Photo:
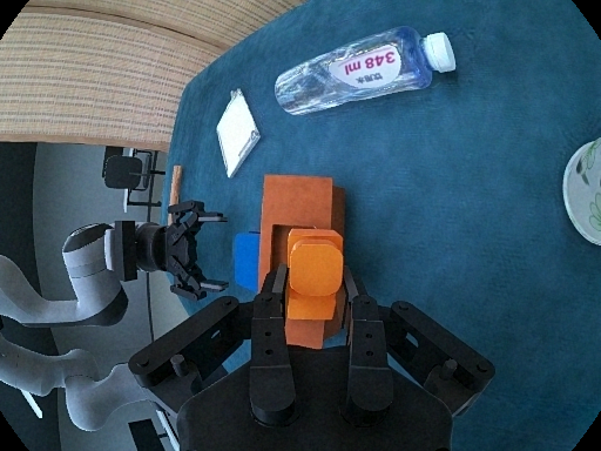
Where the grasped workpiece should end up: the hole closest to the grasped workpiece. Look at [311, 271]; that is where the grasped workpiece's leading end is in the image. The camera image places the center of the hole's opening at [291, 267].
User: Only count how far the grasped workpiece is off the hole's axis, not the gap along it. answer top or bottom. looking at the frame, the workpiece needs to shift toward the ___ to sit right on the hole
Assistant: top
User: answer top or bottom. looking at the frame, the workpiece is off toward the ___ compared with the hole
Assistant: bottom
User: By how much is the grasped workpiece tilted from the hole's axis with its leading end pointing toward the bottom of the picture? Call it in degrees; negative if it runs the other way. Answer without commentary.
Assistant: -8
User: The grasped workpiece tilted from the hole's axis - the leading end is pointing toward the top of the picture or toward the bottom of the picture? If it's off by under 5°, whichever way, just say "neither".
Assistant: up
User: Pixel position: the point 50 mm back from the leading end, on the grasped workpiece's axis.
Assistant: [314, 294]
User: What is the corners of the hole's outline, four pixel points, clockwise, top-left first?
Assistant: [272, 224], [316, 226], [311, 308], [268, 305]
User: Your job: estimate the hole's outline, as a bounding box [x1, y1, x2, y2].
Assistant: [268, 224, 316, 308]
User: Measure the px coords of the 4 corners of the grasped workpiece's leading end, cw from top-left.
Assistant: [291, 228], [334, 229], [329, 309], [289, 308]
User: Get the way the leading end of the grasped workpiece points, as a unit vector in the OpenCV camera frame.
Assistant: [0.01, -0.08, 1.00]
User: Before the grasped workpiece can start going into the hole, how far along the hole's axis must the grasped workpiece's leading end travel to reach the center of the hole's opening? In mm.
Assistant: Unclear when looking along the axis: roughly 0 to 10 mm. A look from the side would settle it.
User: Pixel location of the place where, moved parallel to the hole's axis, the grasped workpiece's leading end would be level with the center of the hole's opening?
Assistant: [311, 269]
